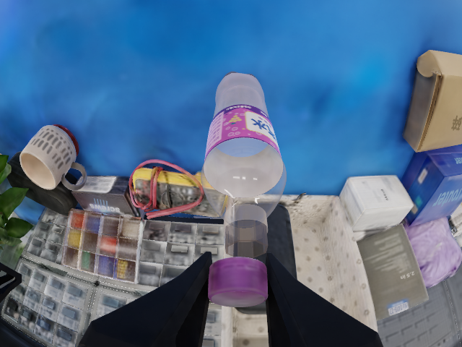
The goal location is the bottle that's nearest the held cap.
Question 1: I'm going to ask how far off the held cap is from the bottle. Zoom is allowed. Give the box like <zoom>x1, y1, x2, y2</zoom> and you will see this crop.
<zoom>190, 220, 300, 330</zoom>
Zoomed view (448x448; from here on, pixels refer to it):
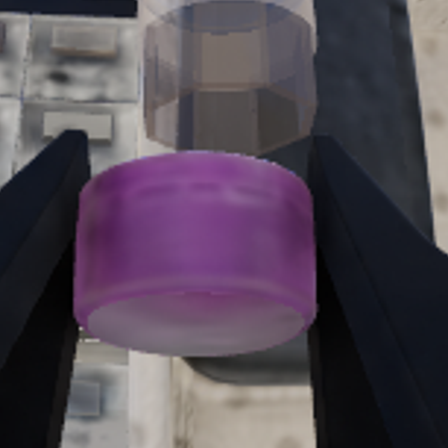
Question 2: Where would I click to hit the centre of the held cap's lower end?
(195, 205)
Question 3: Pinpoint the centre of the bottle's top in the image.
(229, 123)
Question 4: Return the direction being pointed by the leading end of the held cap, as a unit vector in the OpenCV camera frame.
[0.02, -0.62, 0.79]
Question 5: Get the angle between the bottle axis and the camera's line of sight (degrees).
64 degrees
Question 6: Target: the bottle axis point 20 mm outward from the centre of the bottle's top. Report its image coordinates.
(233, 262)
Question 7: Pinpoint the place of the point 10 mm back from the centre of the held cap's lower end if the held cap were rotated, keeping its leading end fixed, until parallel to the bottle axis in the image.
(195, 278)
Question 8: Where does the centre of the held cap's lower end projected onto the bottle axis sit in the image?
(231, 204)
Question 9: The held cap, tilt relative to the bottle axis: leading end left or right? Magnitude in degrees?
0 degrees
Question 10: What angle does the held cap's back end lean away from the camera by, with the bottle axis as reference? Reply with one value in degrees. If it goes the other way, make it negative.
-5
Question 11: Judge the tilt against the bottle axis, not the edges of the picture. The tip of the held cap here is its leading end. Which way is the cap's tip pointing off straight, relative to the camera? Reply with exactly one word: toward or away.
away
